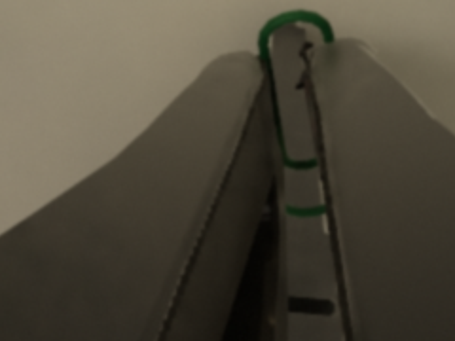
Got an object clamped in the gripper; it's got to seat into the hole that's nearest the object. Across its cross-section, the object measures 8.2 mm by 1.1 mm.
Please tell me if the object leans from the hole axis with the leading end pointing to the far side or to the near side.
far side

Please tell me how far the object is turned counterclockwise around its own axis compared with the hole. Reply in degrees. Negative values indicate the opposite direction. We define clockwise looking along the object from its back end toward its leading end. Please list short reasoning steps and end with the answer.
Across its leading end, its midline runs from (285, 219) to (342, 209)
Matched to the hole, that would run from (285, 216) to (343, 212)
So it's rolled about 8° counterclockwise
Answer: +8

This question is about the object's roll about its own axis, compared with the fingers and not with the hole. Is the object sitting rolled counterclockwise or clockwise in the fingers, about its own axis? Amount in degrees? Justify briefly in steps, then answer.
Across its leading end, its midline runs from (285, 219) to (342, 209)
Square in the fingers, that would run from (285, 216) to (343, 212)
So it's rolled about 6° counterclockwise
Answer: counterclockwise, 6 deg

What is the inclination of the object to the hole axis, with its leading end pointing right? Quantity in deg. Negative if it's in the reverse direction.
+12

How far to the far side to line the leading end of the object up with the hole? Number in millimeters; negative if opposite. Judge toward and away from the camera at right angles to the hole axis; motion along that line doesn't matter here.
-1.8

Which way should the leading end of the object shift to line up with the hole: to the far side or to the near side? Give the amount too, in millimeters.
near side, 1.8 mm

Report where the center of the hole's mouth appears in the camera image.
(293, 304)

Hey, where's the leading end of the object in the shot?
(314, 214)

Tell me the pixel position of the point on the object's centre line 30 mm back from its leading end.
(287, 23)

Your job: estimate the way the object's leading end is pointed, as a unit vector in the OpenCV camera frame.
[0.11, 0.71, 0.69]

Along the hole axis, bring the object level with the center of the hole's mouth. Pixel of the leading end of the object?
(297, 291)
